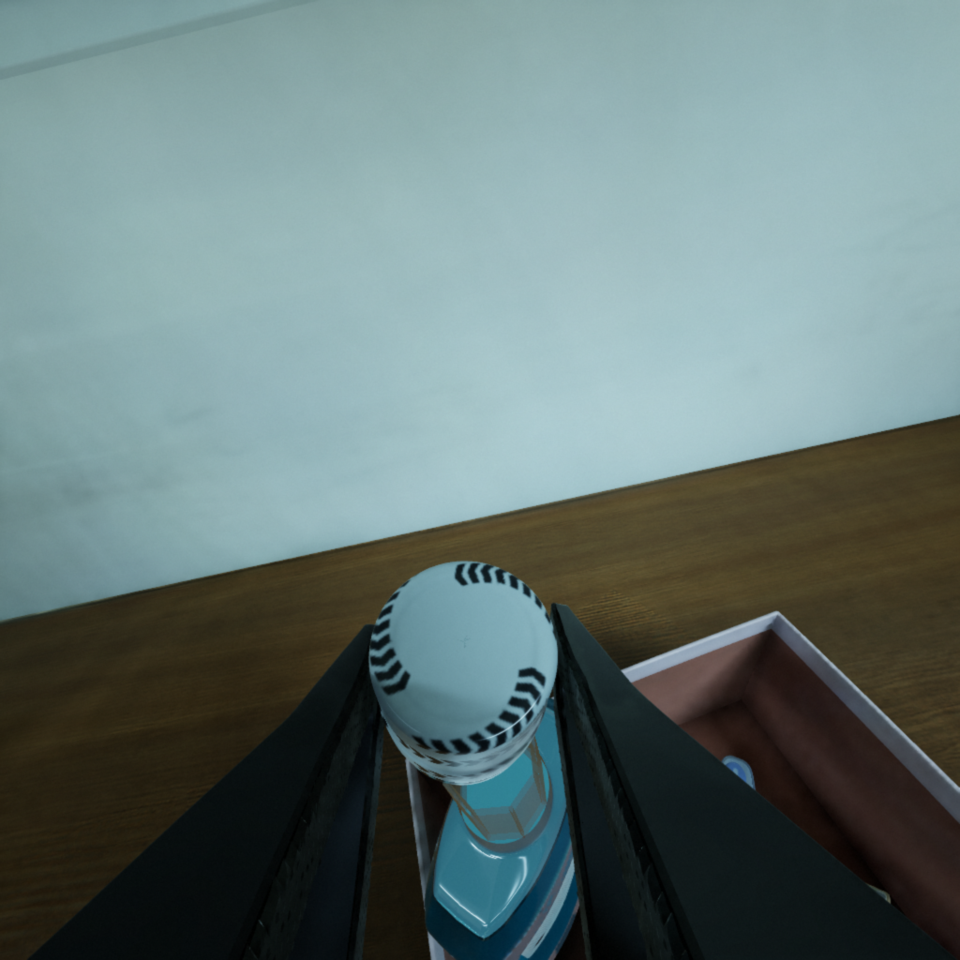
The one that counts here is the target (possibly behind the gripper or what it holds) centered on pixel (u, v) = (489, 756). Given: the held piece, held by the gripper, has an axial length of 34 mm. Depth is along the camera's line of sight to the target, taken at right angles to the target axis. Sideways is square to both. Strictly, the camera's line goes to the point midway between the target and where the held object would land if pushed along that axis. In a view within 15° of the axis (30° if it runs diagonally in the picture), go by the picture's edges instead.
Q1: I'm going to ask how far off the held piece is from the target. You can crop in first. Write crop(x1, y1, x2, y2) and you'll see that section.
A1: crop(300, 550, 710, 960)
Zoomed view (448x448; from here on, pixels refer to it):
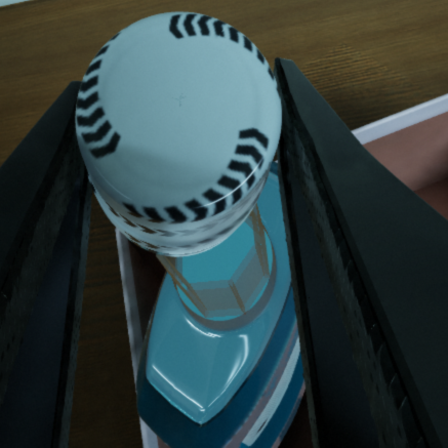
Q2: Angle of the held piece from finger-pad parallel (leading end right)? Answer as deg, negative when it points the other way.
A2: 0
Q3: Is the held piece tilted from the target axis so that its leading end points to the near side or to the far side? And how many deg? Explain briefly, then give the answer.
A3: Leading end at x=178, y=160
30 mm back along its center line: x=179, y=107
If it were straight, that would be at x=141, y=78
The difference has a component of 39.9 px to the near side
At about 5.42 px/mm, that's 39.9 / 5.42 = 7.4 mm
Its top leans asin(7.4 / 30) = 14° that way, so its leading end points to the far side
=> far side, 14°
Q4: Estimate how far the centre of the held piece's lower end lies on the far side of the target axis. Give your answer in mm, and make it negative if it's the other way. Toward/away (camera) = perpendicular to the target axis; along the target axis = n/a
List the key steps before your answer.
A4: Leading end at x=178, y=160, target at x=206, y=226
Gap along the axis ≈ 30.7 mm
Pushed straight on, it lands at x=204, y=216
Its miss has a component of 9.4 px to the far side
Scale that way ≈ 4.45 px/mm
Offset = 9.4 / 4.45 = 2.1 mm
=> 2.1
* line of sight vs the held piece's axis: 14°
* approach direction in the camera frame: [0.18, 0.76, 0.63]
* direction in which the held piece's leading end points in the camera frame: [-0.03, 0.65, 0.76]
